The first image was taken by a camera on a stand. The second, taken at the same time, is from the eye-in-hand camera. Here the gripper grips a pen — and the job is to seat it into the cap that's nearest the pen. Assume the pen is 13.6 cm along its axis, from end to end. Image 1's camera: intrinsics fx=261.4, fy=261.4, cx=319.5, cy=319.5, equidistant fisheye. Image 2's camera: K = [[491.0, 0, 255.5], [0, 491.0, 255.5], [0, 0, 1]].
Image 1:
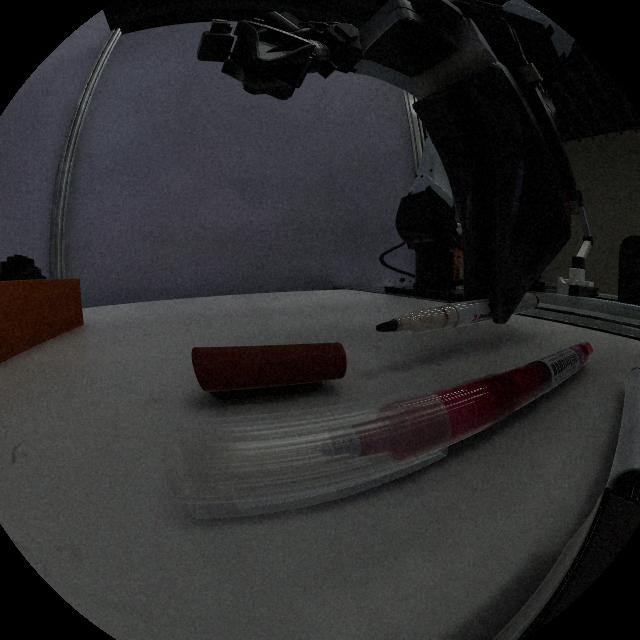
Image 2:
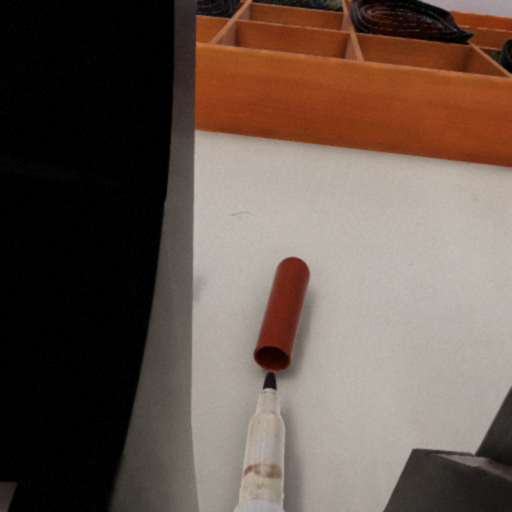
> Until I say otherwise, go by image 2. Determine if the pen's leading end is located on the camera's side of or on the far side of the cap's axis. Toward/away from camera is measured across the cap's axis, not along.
camera's side

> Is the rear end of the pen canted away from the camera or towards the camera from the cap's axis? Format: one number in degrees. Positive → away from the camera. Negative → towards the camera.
-3.6

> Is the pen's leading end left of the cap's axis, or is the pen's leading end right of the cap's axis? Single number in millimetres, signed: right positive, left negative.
+1

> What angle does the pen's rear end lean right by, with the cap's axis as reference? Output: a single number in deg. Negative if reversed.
+6.8

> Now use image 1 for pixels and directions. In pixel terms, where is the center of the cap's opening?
(340, 360)

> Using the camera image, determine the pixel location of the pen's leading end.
(376, 328)

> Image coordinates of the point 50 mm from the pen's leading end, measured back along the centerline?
(467, 313)

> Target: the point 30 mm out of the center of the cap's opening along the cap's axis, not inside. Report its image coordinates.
(420, 351)

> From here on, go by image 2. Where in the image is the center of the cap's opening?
(271, 358)

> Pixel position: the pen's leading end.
(271, 372)

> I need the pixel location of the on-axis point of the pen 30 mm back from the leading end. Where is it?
(262, 481)

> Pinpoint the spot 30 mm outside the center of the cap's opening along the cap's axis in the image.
(248, 452)

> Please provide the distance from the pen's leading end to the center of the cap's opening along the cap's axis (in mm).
12 mm

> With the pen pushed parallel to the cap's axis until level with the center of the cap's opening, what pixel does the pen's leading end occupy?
(279, 338)

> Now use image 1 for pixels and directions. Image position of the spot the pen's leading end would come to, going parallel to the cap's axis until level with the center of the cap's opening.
(339, 330)
